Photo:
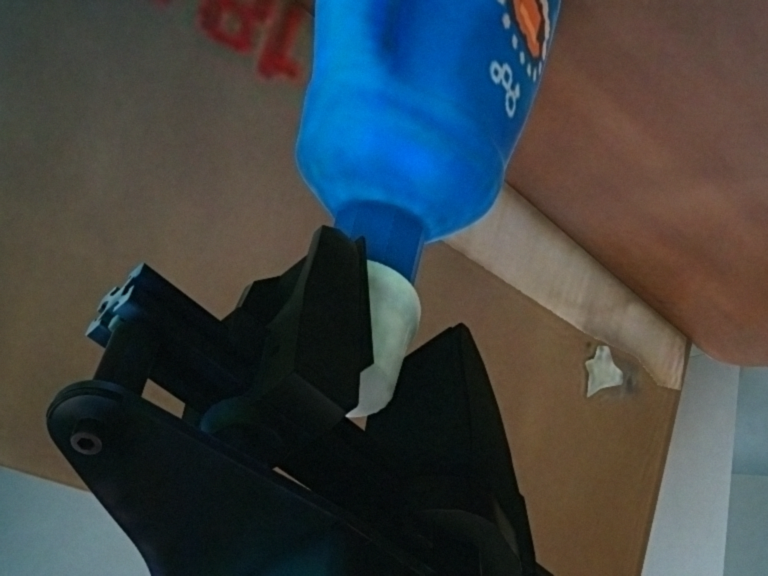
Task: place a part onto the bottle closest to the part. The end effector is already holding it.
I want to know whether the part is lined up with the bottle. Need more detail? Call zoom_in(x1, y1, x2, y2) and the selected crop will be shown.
zoom_in(250, 200, 450, 400)
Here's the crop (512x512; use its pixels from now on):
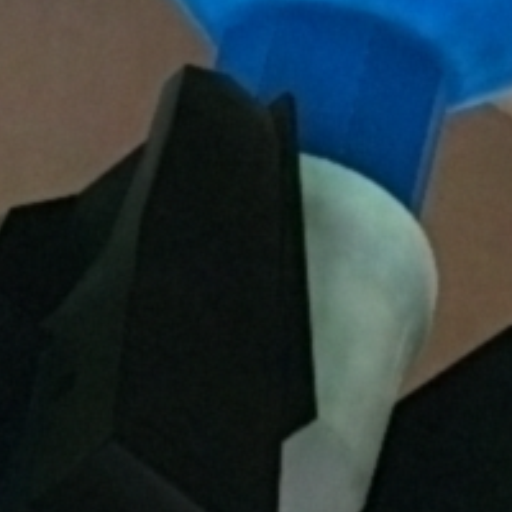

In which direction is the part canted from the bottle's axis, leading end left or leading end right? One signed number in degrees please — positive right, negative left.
-0.8

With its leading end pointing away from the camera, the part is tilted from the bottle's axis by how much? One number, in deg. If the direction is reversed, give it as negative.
24.4

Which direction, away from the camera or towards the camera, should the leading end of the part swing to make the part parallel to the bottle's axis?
towards
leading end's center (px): [285, 259]
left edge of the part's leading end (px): [135, 220]
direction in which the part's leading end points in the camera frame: [0.15, -0.69, 0.71]
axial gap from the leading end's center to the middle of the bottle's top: 5.7 mm
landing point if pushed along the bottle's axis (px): [302, 198]
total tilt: 24.4 degrees
